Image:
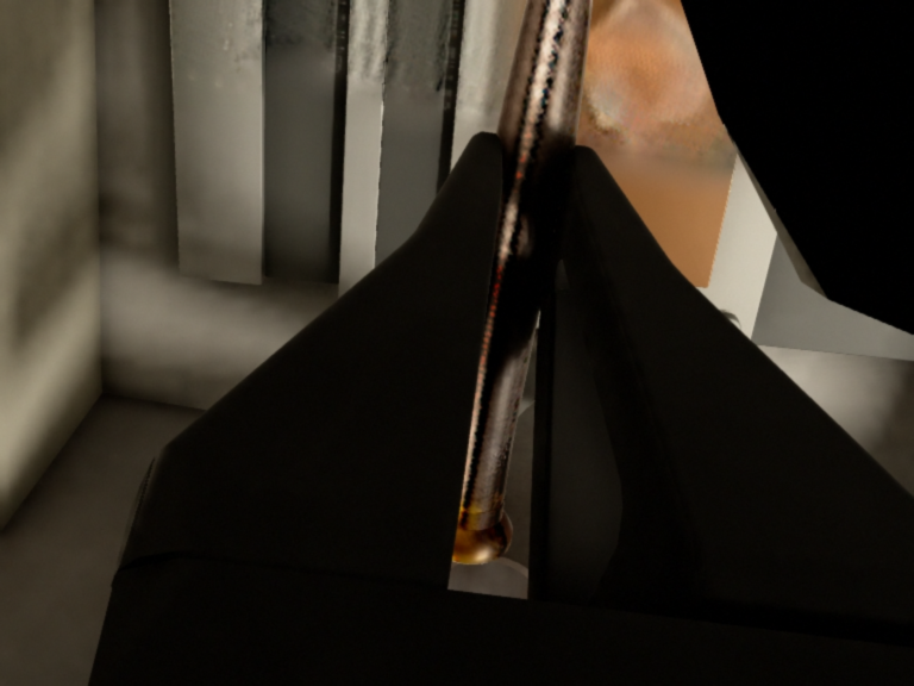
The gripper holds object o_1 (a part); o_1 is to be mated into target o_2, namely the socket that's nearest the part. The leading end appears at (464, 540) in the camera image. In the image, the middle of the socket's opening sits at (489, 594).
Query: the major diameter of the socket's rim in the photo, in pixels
102

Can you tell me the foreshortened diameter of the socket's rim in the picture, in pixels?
68

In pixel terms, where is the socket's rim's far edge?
(494, 561)

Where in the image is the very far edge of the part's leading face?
(470, 513)

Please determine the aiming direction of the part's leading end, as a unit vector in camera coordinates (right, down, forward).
[-0.14, 0.87, 0.47]

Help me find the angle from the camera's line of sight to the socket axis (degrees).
49

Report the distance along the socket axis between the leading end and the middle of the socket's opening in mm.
6 mm

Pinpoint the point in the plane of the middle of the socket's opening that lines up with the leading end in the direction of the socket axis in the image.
(459, 571)

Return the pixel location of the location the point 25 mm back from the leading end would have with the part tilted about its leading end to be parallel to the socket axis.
(489, 398)

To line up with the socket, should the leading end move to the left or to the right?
Right

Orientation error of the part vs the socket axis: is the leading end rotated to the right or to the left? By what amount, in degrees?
0 deg

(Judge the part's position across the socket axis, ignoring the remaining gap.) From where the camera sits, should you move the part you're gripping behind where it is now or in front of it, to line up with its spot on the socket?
In front

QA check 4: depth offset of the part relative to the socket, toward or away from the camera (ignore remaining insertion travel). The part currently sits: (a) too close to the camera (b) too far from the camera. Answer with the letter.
b

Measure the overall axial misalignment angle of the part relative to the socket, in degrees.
0
